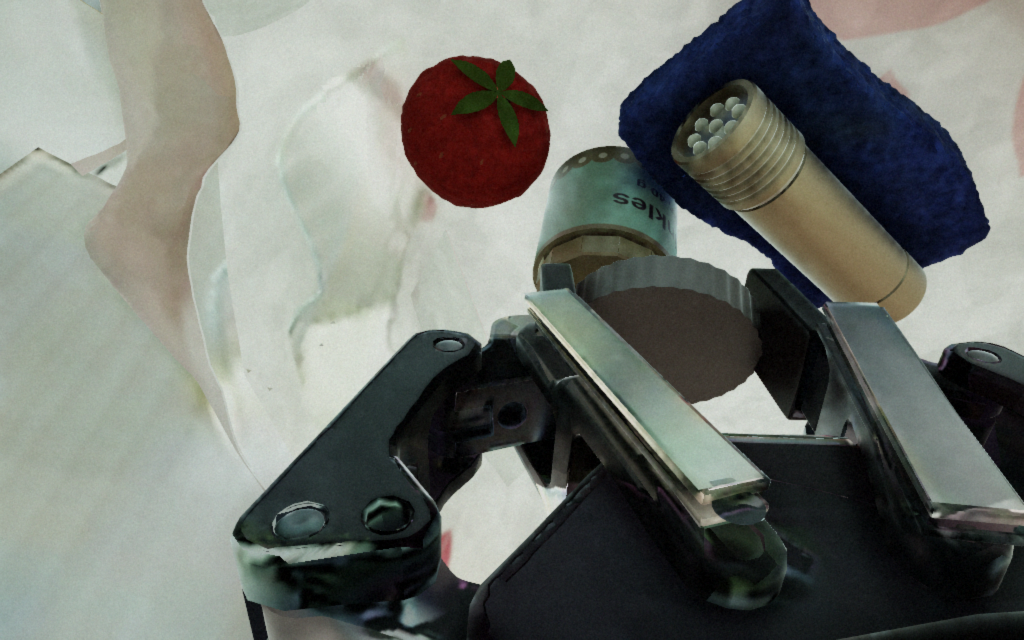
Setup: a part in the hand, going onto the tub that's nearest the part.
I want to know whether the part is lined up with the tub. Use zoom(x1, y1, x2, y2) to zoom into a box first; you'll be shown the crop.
zoom(380, 0, 880, 500)
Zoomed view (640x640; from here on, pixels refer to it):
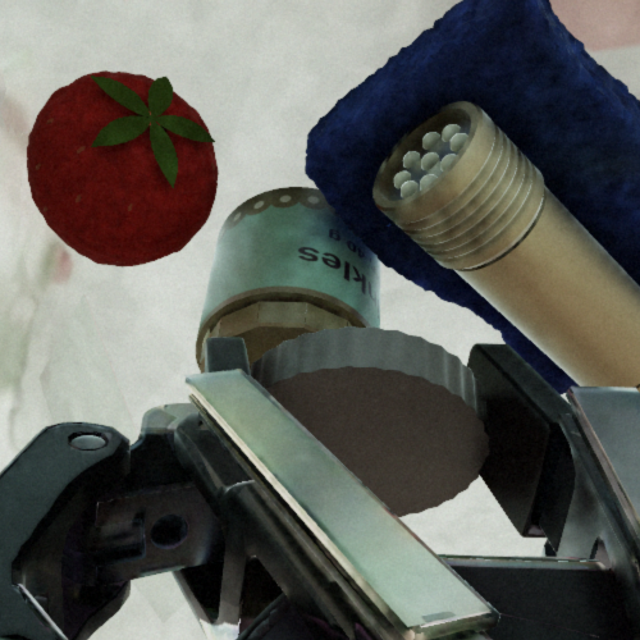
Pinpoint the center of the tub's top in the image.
[282, 382]
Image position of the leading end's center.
[356, 412]
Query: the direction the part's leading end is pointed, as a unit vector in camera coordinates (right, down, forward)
[0.16, -0.77, 0.62]
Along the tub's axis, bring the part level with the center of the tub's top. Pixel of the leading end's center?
[360, 309]
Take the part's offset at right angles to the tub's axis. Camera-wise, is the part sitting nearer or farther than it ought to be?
nearer
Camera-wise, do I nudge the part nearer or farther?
farther
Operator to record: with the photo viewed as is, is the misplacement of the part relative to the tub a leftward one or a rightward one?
Rightward
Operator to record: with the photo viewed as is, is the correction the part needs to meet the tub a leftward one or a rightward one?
Leftward
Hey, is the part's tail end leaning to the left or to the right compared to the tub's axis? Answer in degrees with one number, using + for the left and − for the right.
-0.5
